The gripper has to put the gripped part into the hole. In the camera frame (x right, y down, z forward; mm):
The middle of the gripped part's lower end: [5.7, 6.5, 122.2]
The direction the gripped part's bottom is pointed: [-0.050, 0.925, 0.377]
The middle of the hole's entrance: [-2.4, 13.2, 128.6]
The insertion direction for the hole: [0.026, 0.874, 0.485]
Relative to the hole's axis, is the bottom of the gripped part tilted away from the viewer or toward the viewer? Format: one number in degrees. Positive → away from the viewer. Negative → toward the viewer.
-7

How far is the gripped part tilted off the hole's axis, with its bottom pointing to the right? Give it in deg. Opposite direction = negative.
-4

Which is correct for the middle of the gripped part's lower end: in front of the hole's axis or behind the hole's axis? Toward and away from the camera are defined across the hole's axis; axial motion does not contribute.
in front

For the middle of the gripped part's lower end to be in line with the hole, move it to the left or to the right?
left
